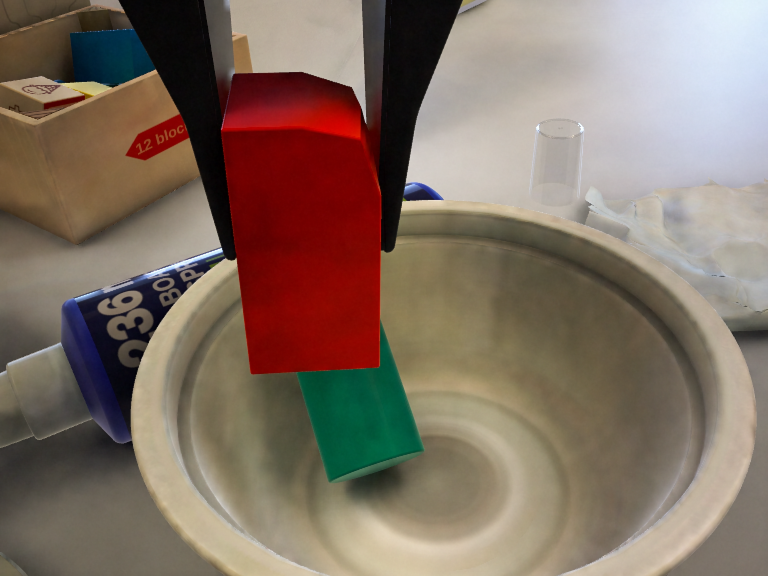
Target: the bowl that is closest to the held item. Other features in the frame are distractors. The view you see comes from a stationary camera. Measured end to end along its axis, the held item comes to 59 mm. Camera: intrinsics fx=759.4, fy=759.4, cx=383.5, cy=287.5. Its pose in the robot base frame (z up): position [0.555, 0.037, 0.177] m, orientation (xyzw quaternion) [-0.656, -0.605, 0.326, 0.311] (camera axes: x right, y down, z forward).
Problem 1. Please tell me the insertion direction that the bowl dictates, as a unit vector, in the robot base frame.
[0.00, 0.00, -1.00]

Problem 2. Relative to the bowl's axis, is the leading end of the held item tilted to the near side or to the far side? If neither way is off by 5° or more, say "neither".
neither

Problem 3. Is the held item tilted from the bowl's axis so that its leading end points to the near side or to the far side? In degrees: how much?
near side, 1°

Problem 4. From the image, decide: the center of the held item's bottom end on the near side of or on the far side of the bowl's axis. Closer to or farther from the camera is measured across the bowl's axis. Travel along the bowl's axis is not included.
near side

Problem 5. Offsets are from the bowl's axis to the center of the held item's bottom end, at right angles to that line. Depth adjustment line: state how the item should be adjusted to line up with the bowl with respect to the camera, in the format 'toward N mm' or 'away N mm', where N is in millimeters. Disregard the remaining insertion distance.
away 8.0 mm

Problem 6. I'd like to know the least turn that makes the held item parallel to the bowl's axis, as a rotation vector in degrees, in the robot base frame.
[3, 1, 0]

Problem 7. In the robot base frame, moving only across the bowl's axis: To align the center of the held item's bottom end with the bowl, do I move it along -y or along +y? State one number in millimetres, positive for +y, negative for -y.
+29.9

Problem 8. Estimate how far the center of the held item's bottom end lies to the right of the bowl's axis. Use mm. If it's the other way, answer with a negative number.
-29.9

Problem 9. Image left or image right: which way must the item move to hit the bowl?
Image right

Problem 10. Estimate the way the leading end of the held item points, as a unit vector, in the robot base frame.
[0.01, -0.06, -1.00]

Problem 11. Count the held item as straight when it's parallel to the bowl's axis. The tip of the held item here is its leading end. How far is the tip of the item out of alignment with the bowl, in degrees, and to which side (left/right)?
3 degrees, left

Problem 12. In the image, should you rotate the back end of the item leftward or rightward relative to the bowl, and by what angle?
Leftward, 3°

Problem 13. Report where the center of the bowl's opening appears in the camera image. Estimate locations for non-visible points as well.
[435, 349]

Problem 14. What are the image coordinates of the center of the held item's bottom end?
[314, 331]

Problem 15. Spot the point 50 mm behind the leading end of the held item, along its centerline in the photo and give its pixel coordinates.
[303, 138]

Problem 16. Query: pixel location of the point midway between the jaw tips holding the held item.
[305, 247]

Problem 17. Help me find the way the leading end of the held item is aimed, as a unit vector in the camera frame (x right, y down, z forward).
[-0.01, 0.81, 0.58]

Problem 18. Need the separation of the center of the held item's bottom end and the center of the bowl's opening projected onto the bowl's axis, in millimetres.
15.4 mm

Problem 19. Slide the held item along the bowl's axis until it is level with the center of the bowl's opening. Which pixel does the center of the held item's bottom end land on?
[321, 378]

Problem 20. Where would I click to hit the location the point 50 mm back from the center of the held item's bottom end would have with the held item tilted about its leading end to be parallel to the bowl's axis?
[288, 140]

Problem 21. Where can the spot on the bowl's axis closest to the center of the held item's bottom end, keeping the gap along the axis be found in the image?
[434, 302]
